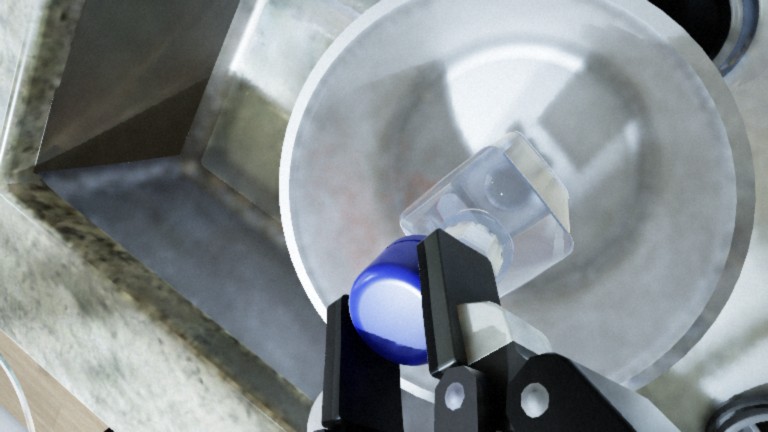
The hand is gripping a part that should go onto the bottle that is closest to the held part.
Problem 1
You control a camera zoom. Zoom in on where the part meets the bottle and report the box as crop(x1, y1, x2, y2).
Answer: crop(310, 180, 530, 400)
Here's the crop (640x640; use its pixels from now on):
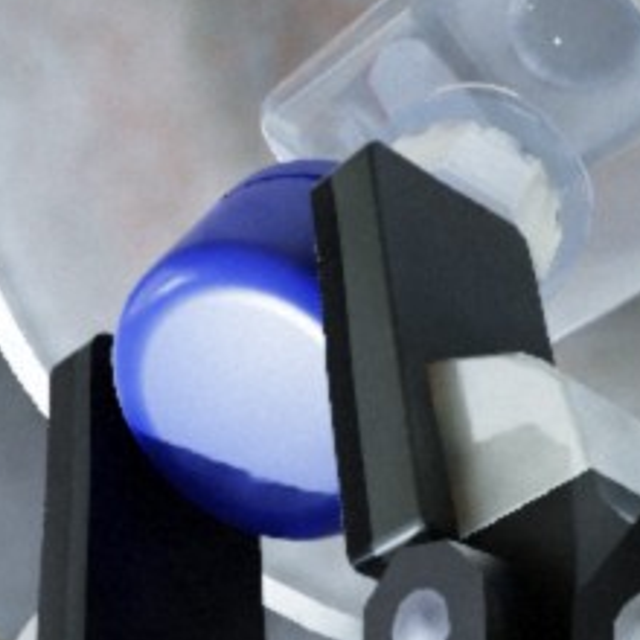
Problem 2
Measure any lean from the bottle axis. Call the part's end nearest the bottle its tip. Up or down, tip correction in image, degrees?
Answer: Down 7°
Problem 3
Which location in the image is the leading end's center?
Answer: x=334, y=300
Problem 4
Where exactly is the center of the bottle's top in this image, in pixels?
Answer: x=432, y=261
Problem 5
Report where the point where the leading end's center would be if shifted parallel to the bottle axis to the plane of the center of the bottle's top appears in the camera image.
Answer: x=388, y=227
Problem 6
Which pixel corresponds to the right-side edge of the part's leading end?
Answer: x=483, y=328
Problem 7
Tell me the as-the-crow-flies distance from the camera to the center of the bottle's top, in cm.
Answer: 16.8 cm
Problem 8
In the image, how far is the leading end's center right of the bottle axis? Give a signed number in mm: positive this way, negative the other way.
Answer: -5.5
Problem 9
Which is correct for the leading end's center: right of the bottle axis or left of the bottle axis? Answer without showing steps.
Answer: left
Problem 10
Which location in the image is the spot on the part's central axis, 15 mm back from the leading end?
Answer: x=278, y=371
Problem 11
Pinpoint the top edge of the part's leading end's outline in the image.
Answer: x=330, y=160
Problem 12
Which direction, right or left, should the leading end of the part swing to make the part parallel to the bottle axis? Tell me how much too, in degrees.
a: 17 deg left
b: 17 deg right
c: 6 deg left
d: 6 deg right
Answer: c
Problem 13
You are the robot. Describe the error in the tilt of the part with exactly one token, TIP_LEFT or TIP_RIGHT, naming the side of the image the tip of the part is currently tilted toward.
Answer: TIP_RIGHT
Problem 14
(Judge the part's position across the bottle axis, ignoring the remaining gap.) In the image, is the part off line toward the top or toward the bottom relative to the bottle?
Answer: Toward the top
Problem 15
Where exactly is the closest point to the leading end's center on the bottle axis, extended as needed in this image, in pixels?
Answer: x=385, y=340
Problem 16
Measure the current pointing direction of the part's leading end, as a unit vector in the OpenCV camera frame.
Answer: [0.43, -0.33, 0.84]
